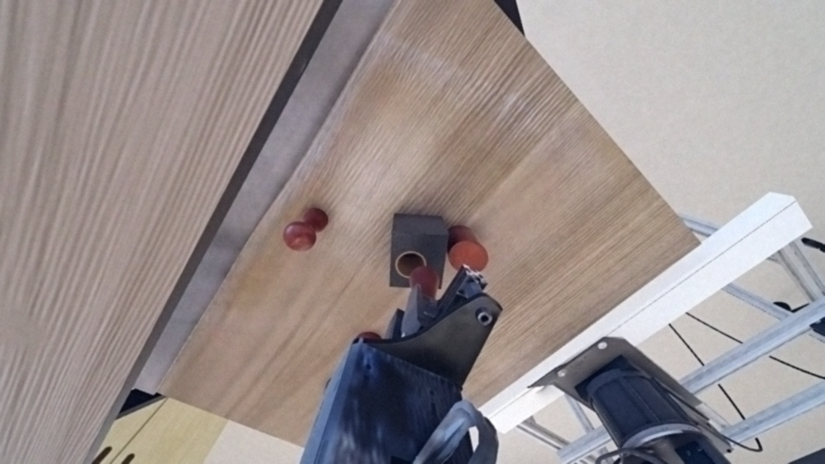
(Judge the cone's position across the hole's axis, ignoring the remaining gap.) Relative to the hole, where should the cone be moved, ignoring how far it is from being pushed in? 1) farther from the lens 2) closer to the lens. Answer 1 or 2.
1
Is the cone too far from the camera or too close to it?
Too close to the camera, by 2.1 mm.
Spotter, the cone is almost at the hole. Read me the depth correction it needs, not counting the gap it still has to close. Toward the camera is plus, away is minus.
-2.1 mm
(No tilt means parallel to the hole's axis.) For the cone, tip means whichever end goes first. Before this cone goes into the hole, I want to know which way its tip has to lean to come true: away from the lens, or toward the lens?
Toward the lens
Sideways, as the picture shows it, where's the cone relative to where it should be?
Too far right
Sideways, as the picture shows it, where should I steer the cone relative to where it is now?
Further left
